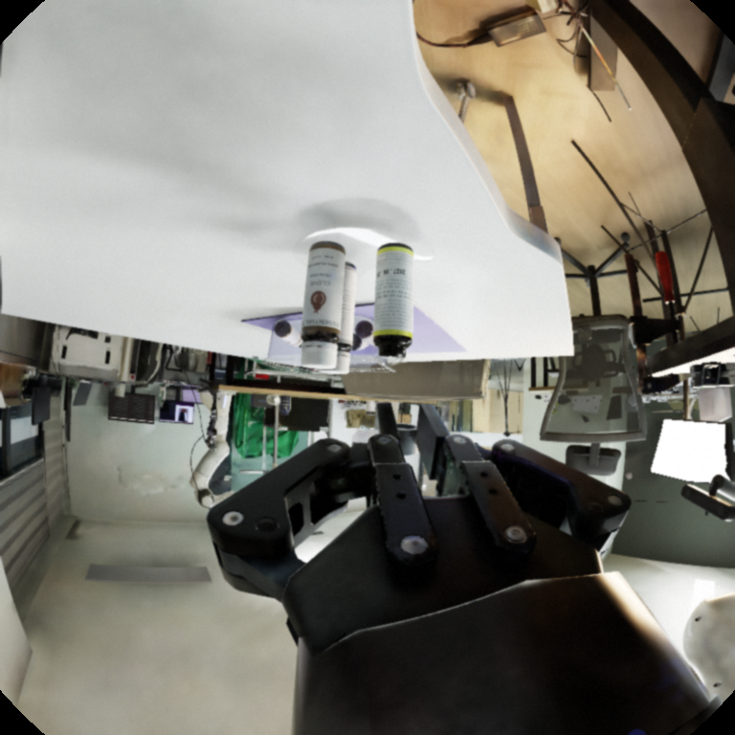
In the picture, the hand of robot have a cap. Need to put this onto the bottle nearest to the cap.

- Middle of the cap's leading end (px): (400, 426)
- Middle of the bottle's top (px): (392, 357)
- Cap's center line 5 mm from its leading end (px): (400, 435)
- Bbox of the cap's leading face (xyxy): [380, 422, 420, 429]
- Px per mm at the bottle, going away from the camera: 0.2
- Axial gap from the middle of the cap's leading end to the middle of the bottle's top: 39.6 mm
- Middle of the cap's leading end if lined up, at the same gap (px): (389, 424)
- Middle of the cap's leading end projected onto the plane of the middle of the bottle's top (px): (403, 352)
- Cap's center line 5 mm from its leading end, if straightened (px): (400, 435)
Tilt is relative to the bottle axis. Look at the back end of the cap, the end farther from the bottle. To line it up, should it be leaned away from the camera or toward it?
Toward it
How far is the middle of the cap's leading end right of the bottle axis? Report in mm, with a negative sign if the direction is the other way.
6.5
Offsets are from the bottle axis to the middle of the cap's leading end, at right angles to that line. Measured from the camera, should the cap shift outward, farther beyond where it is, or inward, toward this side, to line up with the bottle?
Outward
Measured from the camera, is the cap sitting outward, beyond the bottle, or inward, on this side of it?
Inward
